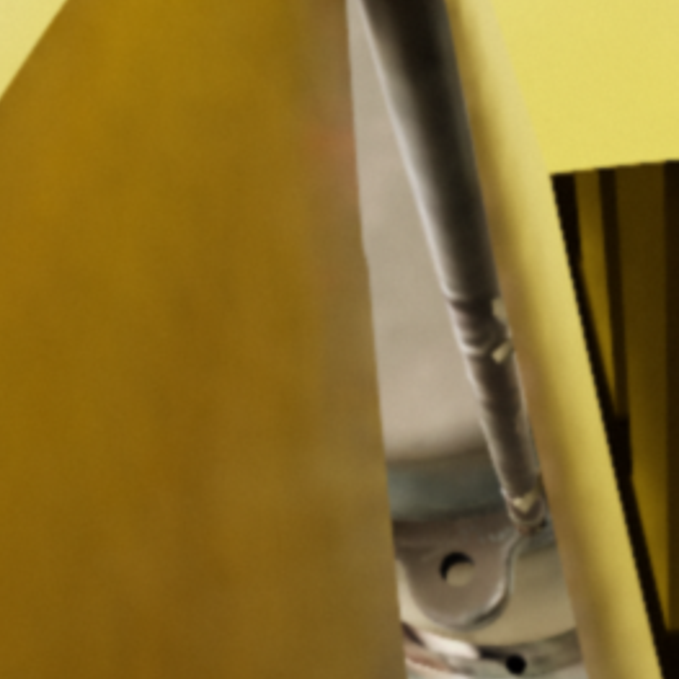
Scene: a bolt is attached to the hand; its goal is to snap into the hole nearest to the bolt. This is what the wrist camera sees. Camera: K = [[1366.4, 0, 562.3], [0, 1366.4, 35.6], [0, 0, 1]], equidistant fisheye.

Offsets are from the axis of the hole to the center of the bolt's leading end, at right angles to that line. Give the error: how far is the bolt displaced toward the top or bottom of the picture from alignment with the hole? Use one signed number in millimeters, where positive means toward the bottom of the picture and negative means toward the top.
-6 mm

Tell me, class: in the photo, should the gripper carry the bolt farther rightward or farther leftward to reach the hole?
It should carry it farther leftward.

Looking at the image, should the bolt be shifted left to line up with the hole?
Yes

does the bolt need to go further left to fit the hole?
yes
